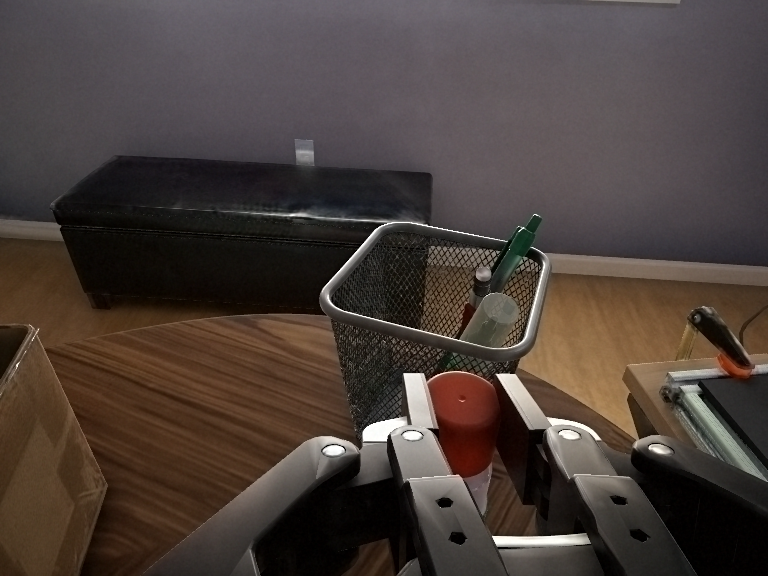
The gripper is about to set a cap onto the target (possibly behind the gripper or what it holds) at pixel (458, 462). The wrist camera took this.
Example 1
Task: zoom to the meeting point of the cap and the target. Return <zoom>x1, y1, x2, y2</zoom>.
<zoom>330, 350, 530, 550</zoom>
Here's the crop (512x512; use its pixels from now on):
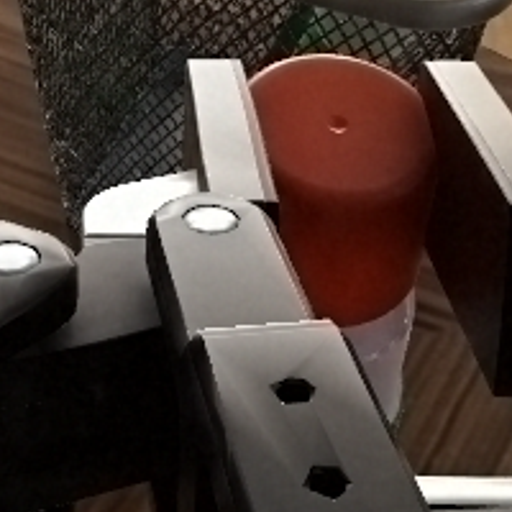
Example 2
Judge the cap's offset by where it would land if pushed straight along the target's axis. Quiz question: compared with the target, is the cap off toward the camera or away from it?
Toward it
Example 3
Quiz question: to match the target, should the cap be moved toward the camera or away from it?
Away from it
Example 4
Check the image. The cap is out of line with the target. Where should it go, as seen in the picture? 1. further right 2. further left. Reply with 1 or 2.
1
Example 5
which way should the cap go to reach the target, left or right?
right
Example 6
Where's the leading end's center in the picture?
[317, 241]
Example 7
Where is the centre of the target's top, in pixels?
[329, 289]
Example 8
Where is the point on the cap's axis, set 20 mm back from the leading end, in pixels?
[336, 132]
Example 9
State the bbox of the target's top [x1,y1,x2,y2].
[243, 220, 415, 365]
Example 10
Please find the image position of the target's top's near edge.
[316, 362]
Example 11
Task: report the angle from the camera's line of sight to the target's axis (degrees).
38°
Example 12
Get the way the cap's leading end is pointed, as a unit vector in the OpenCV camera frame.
[-0.04, 0.82, 0.56]
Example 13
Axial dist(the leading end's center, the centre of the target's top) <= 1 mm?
No
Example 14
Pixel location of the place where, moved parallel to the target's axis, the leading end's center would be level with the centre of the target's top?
[306, 304]
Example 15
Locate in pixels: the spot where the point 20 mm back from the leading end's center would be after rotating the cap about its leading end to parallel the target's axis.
[336, 132]
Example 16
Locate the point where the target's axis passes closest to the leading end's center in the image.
[341, 226]
